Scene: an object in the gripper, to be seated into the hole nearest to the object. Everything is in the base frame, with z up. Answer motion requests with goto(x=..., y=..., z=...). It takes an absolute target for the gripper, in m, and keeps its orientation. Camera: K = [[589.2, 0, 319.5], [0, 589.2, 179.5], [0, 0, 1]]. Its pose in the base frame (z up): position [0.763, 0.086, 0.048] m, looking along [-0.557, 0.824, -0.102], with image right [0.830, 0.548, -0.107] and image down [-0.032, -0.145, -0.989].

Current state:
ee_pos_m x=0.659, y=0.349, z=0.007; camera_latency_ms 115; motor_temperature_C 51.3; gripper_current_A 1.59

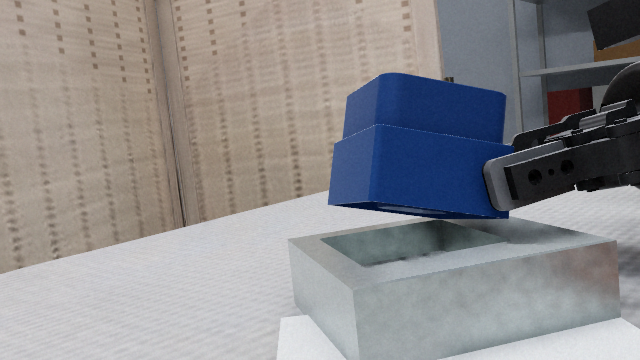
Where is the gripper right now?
x=0.659, y=0.349, z=0.007
